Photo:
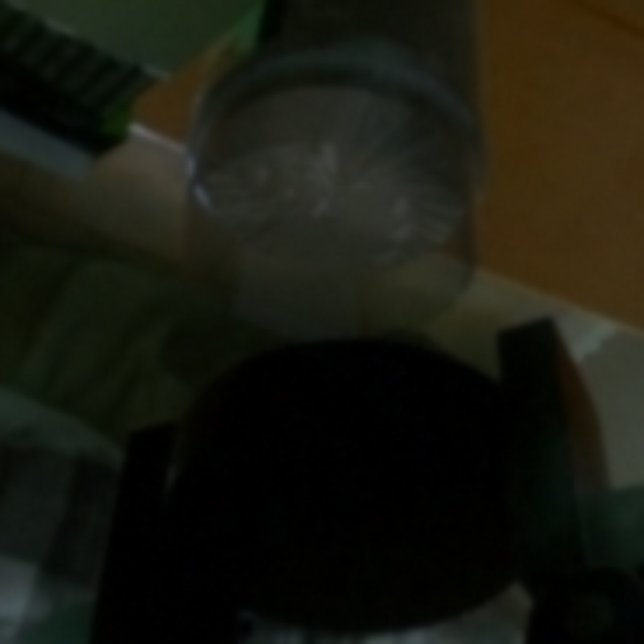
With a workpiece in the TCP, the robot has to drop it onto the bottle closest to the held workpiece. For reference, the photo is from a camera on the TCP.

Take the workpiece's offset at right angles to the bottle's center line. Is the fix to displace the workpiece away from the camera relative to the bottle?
No
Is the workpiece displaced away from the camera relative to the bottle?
Yes
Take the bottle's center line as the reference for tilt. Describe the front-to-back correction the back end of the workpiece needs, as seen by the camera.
Leaning away from the camera
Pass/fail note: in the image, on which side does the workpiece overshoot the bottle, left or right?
Right
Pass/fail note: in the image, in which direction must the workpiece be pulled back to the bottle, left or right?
Left
